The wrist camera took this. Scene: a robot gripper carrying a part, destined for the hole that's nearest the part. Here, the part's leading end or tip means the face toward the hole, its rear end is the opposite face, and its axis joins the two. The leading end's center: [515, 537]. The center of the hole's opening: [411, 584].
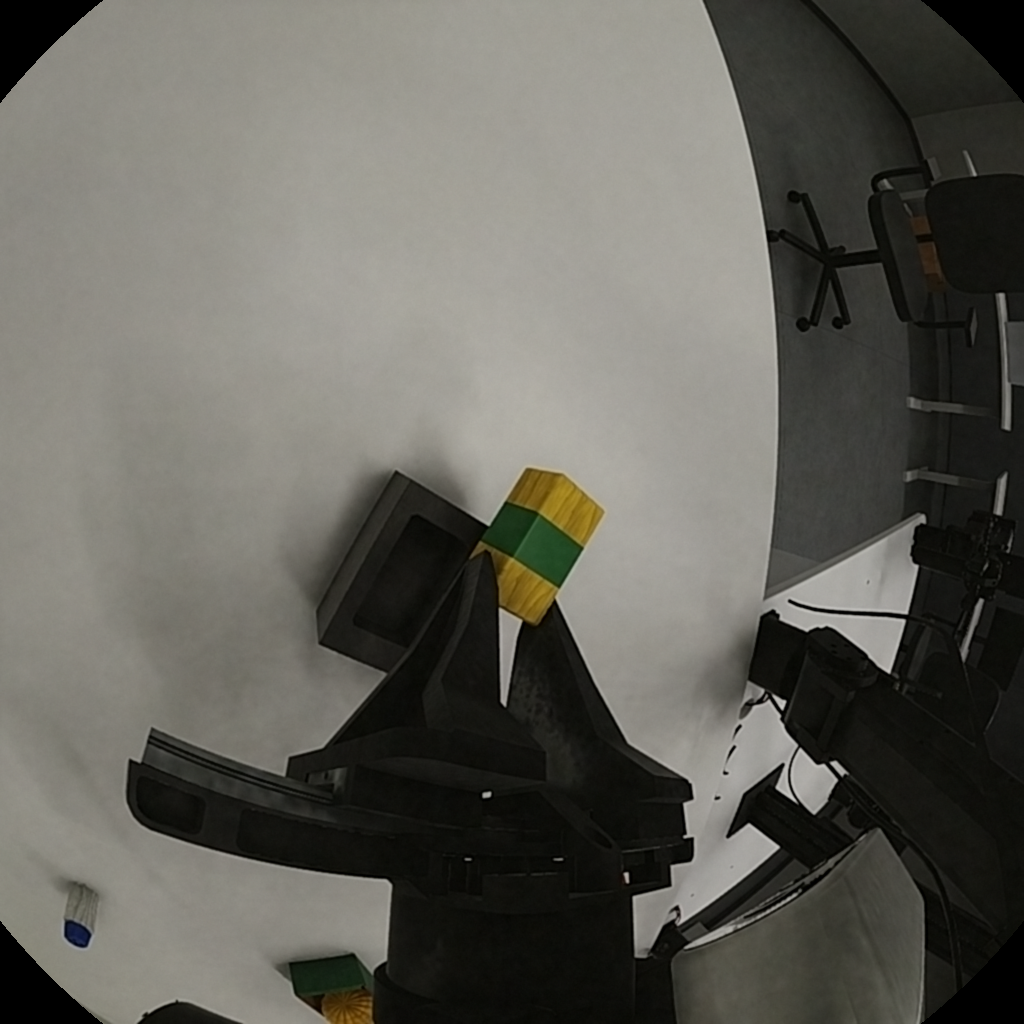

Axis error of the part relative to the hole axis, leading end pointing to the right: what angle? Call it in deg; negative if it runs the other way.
-5
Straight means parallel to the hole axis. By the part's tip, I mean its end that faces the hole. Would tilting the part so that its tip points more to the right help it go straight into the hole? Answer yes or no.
yes
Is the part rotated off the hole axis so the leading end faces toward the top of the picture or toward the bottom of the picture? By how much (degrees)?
0°
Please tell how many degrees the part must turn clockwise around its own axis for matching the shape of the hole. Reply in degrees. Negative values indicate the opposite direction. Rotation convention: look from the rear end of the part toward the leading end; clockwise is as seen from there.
-3
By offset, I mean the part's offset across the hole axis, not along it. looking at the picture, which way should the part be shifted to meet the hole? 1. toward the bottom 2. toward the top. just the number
1
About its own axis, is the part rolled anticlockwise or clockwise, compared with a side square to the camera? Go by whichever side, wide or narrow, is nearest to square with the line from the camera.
clockwise
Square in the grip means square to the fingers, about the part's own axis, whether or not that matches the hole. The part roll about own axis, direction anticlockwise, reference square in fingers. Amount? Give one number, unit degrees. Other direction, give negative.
0
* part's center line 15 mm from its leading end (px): [538, 547]
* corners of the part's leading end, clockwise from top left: [525, 464], [569, 501], [505, 606], [454, 577]
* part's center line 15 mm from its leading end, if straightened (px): [534, 548]
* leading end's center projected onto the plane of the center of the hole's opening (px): [502, 530]
